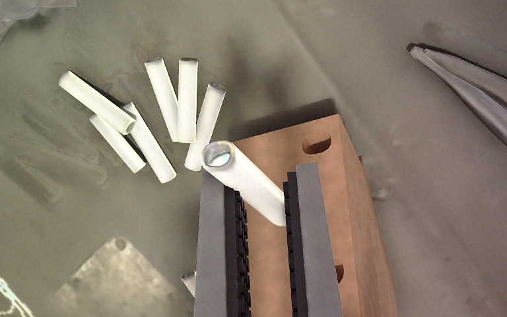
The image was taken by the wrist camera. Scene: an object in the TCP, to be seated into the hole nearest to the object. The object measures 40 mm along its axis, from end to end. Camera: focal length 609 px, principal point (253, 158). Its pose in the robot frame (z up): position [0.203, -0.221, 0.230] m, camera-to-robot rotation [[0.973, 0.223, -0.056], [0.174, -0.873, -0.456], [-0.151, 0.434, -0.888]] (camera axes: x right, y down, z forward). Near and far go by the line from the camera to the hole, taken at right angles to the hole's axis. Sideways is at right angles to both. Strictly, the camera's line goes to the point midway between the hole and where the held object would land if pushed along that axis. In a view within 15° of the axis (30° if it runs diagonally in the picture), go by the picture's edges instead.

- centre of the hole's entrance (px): (326, 272)
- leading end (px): (285, 214)
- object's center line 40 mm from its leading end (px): (217, 155)
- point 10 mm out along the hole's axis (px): (316, 257)
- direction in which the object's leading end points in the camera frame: [0.37, 0.37, 0.85]
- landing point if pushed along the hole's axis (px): (331, 283)
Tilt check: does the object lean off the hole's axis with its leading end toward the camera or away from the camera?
away
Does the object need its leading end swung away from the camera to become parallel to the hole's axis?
no
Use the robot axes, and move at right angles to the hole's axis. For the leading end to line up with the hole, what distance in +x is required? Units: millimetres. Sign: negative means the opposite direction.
-1.8
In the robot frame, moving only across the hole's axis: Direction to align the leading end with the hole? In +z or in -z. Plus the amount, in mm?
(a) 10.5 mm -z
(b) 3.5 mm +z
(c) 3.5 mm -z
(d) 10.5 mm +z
c
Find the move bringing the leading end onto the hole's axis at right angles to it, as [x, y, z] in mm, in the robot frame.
[-1.8, 0.9, -3.5]
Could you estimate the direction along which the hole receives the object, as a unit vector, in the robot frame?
[0.46, -0.77, -0.44]
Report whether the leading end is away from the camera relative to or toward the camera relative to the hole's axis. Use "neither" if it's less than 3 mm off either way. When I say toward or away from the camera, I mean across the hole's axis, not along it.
toward
